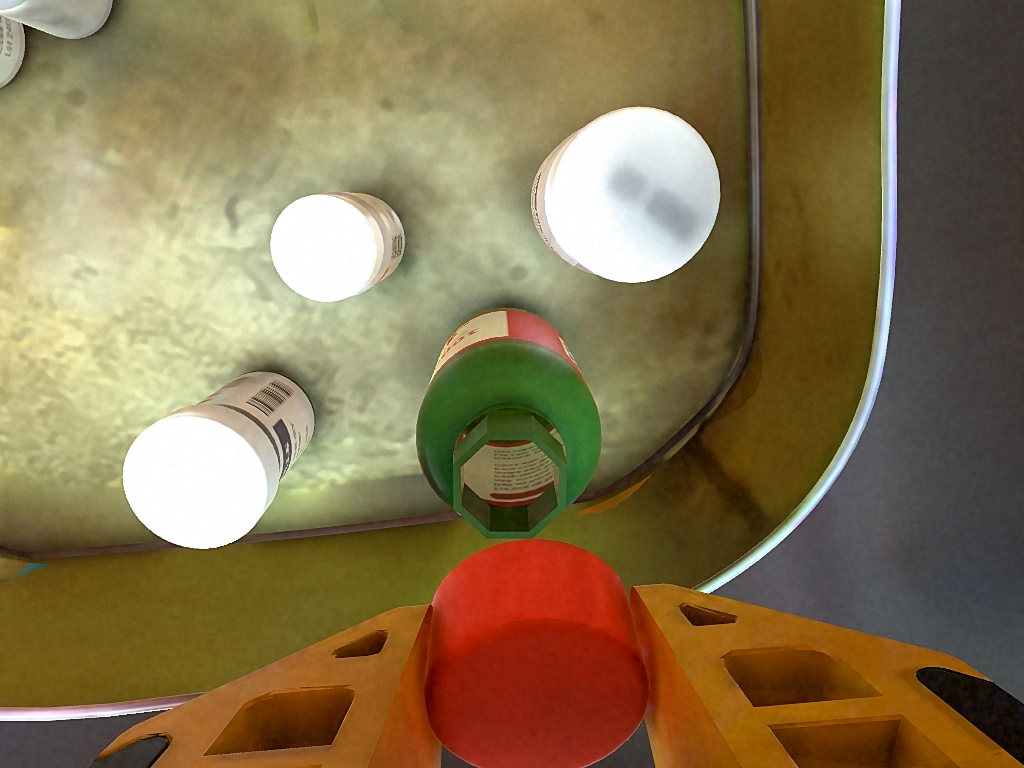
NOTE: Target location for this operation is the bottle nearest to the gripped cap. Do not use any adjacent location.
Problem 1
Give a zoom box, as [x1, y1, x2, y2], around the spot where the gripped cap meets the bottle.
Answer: [330, 308, 790, 768]
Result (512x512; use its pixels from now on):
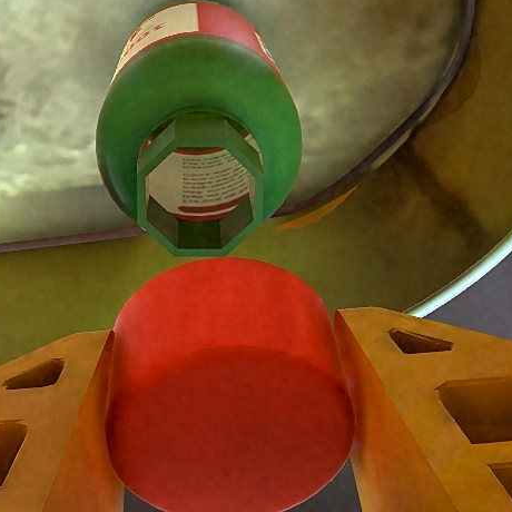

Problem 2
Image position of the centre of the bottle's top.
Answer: [199, 199]

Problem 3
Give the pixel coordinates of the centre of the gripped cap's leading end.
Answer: [222, 342]

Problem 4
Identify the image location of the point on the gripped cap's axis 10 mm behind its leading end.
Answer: [227, 408]

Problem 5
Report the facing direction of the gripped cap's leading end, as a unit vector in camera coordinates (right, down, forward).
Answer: [-0.04, -0.44, 0.90]

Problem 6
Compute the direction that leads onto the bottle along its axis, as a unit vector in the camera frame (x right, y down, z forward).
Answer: [-0.02, -0.25, 0.97]

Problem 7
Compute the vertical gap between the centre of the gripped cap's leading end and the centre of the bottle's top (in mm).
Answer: 34 mm

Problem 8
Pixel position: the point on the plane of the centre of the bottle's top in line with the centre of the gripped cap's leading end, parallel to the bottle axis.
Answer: [213, 227]

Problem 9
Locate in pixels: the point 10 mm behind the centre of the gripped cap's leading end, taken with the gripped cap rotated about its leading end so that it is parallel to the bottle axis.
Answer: [226, 394]

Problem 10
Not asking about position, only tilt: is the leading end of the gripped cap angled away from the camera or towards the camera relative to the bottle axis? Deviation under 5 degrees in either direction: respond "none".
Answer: towards

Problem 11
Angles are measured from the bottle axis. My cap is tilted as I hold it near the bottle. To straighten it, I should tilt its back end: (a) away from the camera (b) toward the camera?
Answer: b

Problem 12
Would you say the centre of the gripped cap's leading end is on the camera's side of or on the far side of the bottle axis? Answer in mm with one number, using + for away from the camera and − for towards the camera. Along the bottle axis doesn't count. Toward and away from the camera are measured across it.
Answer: 5

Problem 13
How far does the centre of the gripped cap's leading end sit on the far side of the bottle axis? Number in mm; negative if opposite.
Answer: 5
